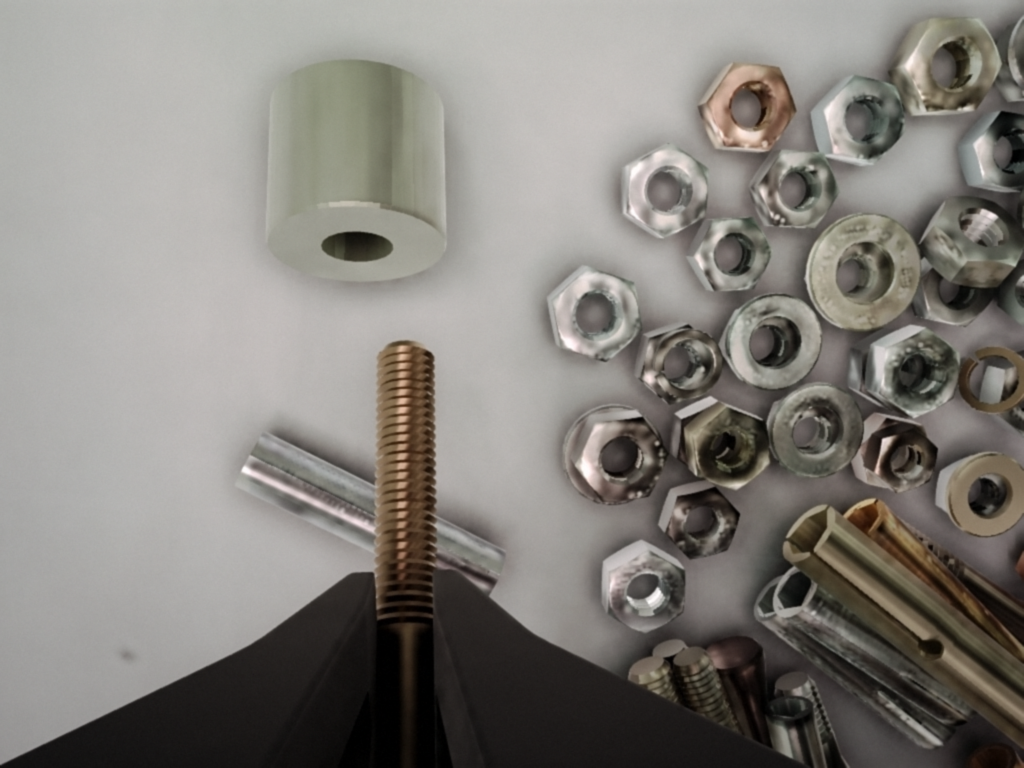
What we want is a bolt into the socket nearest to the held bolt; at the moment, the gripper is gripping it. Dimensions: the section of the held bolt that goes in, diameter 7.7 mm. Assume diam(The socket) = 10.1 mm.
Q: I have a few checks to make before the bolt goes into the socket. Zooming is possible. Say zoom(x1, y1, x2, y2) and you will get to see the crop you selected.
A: zoom(190, 210, 640, 660)
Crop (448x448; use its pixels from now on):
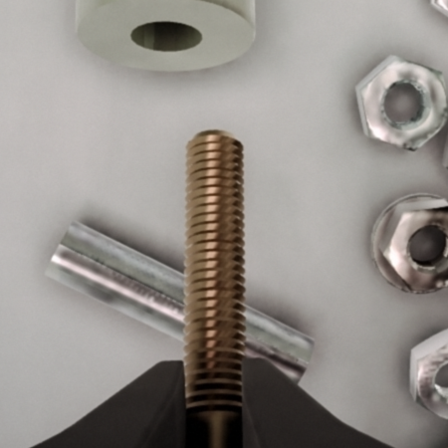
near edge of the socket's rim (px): [165, 21]
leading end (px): [214, 140]
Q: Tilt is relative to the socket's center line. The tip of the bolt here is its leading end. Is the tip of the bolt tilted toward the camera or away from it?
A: away
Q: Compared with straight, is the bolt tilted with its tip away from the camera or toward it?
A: It's tilted with its tip away from the camera.
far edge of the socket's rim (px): [167, 51]
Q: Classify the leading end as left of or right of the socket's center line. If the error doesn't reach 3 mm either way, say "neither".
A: right
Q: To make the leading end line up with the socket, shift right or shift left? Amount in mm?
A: left, 6.6 mm
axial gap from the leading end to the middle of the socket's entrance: 16.7 mm
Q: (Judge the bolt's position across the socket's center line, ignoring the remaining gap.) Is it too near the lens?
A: Yes
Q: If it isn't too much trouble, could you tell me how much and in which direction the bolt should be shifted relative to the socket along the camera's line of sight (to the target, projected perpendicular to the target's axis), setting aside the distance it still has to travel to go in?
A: 3.3 mm away from the camera
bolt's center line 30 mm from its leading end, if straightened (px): [216, 366]
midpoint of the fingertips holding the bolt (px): [214, 408]
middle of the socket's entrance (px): [166, 37]
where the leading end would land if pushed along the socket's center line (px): [213, 27]
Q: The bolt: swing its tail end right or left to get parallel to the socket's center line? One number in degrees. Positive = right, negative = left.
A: 0.7
